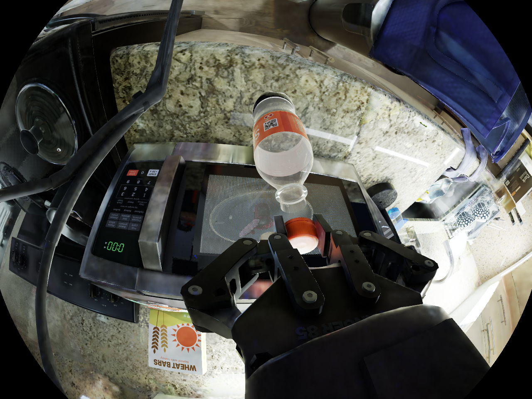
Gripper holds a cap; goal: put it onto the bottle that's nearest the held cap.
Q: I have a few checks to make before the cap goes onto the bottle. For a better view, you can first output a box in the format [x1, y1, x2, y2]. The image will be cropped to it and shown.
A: [230, 170, 350, 290]
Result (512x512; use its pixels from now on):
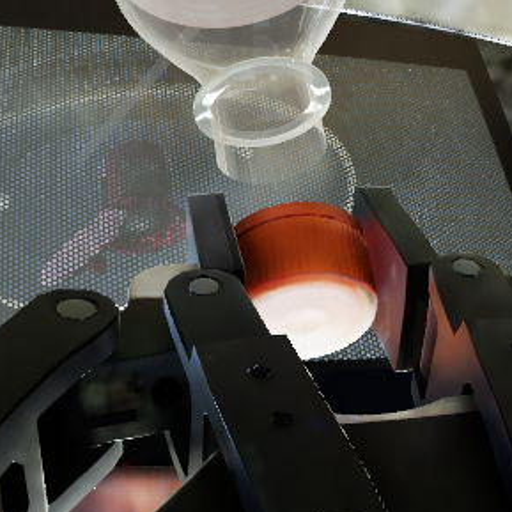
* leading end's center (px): x=292, y=251
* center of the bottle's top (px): x=263, y=107
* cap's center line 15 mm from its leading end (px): x=302, y=314
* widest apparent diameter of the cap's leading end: 148 px
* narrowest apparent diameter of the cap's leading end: 92 px
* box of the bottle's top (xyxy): [193, 62, 331, 148]
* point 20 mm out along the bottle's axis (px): x=276, y=179
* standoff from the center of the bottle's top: 43 mm
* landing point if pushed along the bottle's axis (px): x=260, y=83
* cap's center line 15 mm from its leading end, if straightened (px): x=304, y=321
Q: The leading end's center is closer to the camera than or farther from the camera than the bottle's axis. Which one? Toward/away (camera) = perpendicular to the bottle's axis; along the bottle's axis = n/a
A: closer
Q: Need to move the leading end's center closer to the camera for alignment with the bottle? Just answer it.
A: no
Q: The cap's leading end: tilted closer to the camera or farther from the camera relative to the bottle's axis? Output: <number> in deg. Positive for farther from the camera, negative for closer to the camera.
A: 11.7
